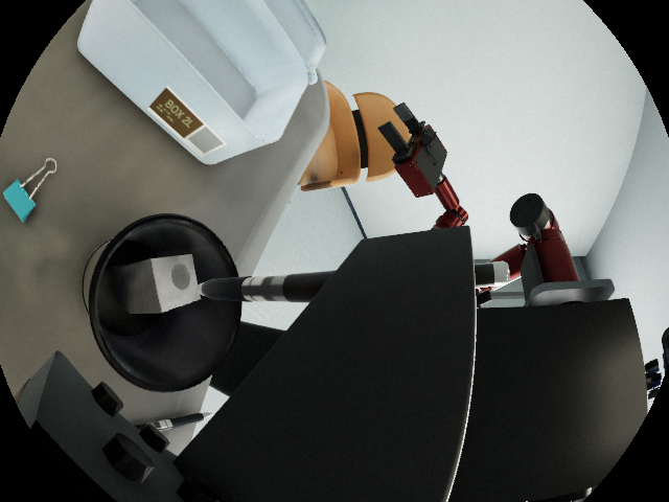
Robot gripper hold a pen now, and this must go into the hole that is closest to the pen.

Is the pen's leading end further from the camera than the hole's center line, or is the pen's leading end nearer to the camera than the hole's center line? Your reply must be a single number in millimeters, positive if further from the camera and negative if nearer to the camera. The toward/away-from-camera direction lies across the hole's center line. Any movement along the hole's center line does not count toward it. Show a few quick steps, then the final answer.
Leading end at [196, 289], hole at [181, 276]
Gap along the axis ≈ 10.3 mm
Pushed straight in, it lands at [185, 290]
Its miss has a component of 2.3 px further from the camera
Scale that way ≈ 1.16 px/mm
Offset = 2.3 / 1.16 = 2.0 mm
Final answer: 2.0

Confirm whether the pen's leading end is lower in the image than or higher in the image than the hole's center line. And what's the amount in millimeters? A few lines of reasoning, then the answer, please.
Leading end at [196, 289], hole at [181, 276]
Gap along the axis ≈ 10.3 mm
Pushed straight in, it lands at [185, 290]
Its miss has a component of 14.3 px toward the bottom of the picture
Scale that way ≈ 1.68 px/mm
Offset = 14.3 / 1.68 = 8.5 mm
Final answer: Lower, 8.5 mm

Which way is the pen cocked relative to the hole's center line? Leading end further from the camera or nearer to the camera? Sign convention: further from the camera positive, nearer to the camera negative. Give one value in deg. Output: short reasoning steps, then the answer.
If it were straight, the pen would be seen about 45° from end-on
It's seen about 26° from end-on
Its back end leans 45 - 26 = 19° nearer to the camera, so its leading end points further from the camera
Final answer: 19

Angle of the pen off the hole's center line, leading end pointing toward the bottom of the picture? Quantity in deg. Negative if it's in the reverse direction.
-2
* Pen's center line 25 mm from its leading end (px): [217, 289]
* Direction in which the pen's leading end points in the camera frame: [-0.85, 0.12, 0.52]
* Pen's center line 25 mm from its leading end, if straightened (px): [229, 284]
